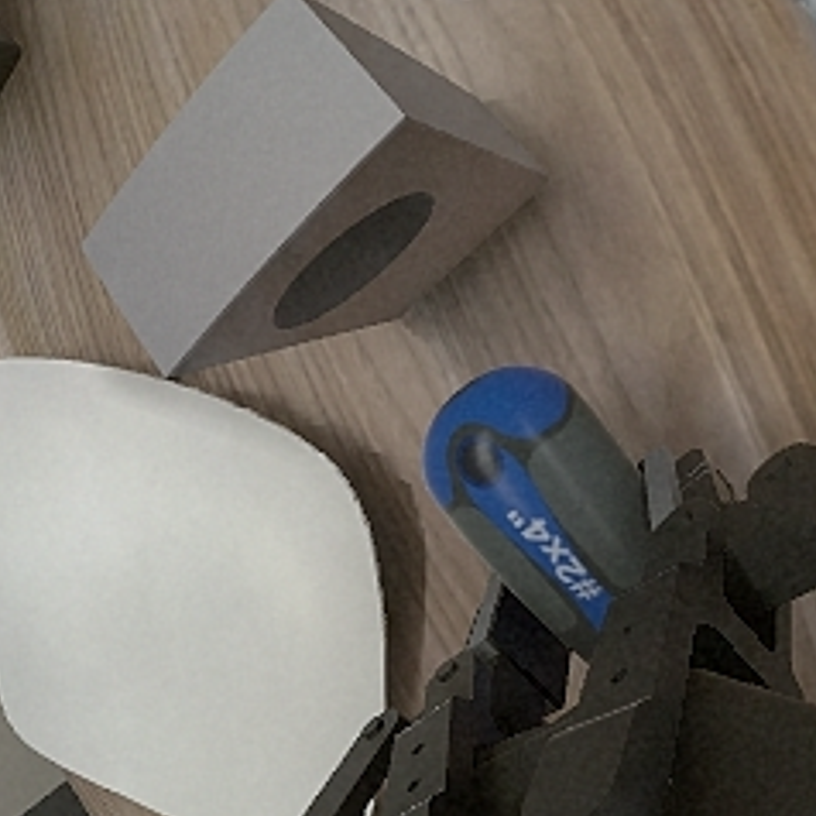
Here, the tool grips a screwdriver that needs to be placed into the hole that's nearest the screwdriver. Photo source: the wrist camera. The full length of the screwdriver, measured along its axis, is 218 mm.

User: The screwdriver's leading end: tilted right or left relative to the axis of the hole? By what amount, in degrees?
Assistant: right, 1°
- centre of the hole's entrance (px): [354, 263]
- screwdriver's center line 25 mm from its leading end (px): [535, 482]
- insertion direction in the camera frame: [-0.64, -0.76, 0.07]
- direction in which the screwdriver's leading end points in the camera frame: [-0.62, -0.77, 0.11]
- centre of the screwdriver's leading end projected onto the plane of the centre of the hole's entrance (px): [359, 264]
